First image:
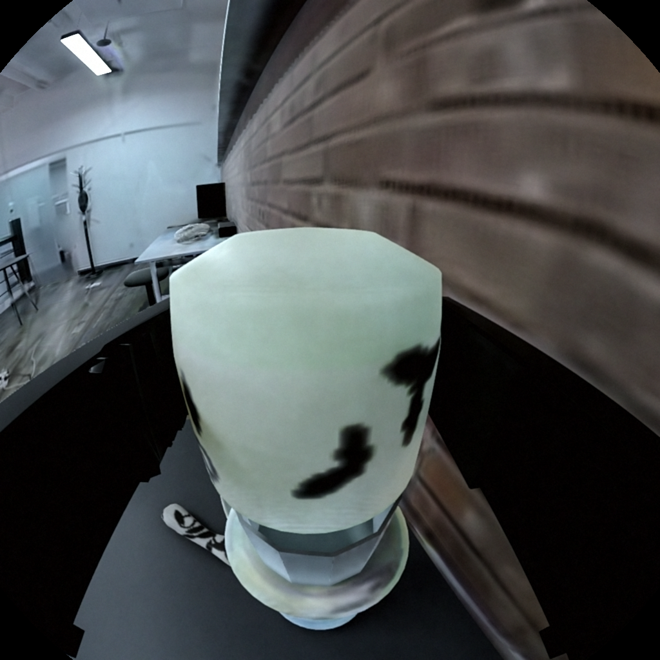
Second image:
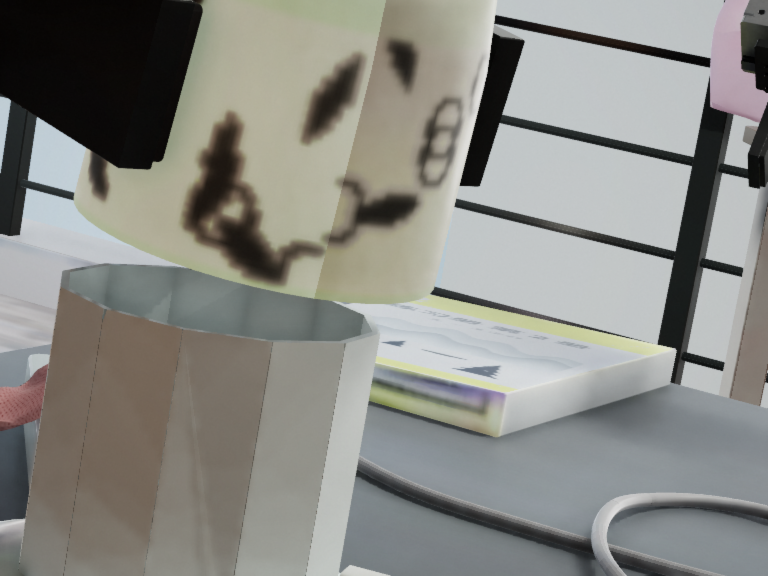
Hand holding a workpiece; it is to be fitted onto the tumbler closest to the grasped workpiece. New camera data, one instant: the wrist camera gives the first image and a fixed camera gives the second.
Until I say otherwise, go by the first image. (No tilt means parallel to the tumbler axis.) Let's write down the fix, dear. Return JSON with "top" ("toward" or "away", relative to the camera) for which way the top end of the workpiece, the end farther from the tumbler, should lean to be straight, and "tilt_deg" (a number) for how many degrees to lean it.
{"top": "toward", "tilt_deg": 6}
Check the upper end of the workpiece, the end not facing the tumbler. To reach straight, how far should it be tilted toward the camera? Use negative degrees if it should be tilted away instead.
6°
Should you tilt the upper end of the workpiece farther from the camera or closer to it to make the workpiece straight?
closer
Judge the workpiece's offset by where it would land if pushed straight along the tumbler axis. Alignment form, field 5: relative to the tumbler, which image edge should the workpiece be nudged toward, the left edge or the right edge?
Right edge
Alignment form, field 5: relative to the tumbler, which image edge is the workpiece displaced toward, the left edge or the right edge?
Left edge
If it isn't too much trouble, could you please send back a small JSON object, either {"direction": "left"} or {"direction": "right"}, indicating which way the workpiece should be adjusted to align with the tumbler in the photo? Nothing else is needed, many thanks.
{"direction": "right"}
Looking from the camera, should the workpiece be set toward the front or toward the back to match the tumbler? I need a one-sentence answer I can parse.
It should be set toward the front.
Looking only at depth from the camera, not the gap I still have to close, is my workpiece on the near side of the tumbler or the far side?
It's on the far side.
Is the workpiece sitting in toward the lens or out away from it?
out
